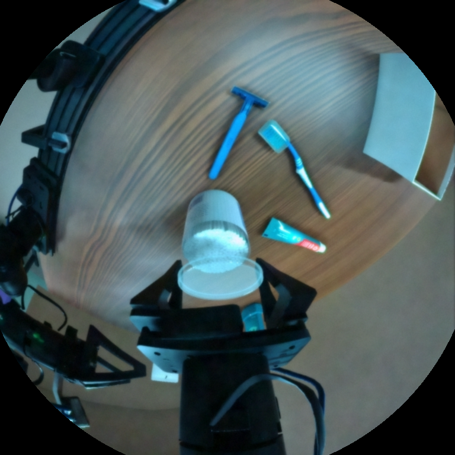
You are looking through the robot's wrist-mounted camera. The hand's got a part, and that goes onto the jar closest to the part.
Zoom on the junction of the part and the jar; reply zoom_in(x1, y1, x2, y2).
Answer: zoom_in(150, 210, 280, 340)
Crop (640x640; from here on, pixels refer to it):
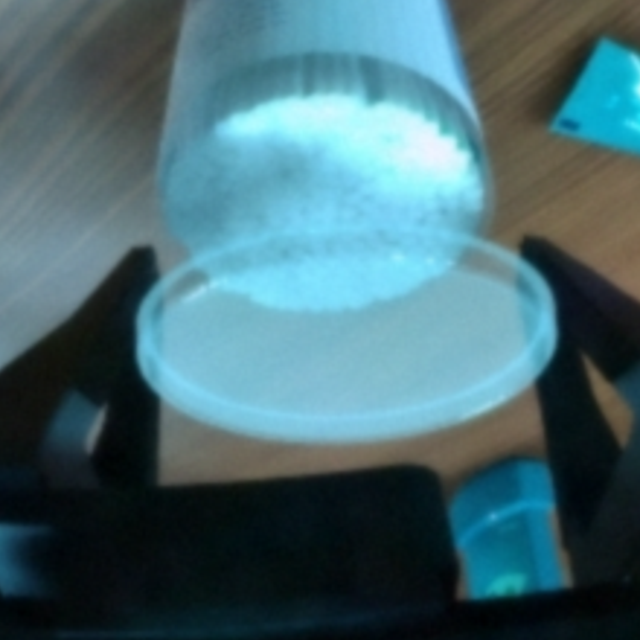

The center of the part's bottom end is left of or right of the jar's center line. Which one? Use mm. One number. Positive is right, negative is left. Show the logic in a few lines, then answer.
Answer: Leading end at (346, 341), jar at (324, 219)
Gap along the axis ≈ 32.1 mm
Pushed straight on, it lands at (338, 219)
Its miss has a component of 13.4 px right
Scale that way ≈ 4.57 px/mm
Offset = 13.4 / 4.57 = 2.9 mm
=> 2.9

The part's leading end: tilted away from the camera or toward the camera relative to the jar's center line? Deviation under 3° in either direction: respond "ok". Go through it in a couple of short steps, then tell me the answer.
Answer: If it were straight, the part would be seen about 56° from end-on
It's seen about 62° from end-on
Its rear end leans 62 - 56 = 6° away from the camera, so its leading end points toward the camera
=> toward
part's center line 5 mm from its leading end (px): (348, 364)
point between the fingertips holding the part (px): (341, 275)
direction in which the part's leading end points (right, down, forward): [-0.07, -0.71, 0.70]
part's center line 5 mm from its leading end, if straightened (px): (348, 362)
